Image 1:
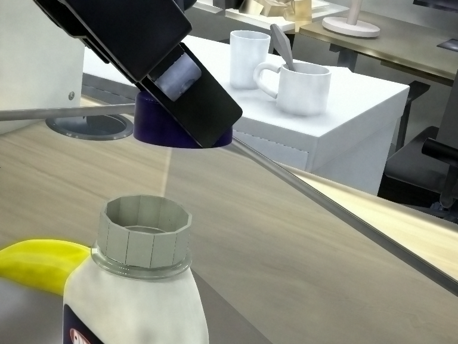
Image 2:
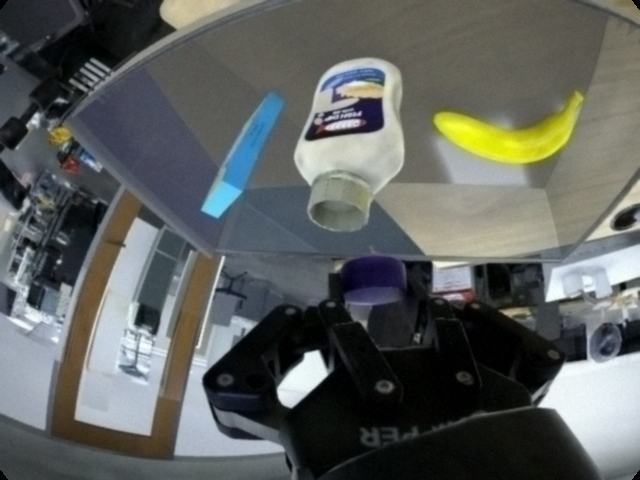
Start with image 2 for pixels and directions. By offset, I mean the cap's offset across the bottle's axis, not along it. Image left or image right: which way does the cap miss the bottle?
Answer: Image right
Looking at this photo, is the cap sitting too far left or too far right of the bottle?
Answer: It's sitting too far right.
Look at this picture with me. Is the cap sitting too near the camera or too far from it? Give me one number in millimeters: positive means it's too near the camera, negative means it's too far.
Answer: -20 mm
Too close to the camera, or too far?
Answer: Too far.
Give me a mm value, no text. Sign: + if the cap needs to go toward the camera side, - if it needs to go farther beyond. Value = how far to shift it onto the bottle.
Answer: 20
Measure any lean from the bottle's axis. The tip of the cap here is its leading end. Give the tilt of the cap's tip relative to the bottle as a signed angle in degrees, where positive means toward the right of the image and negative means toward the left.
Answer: -9°
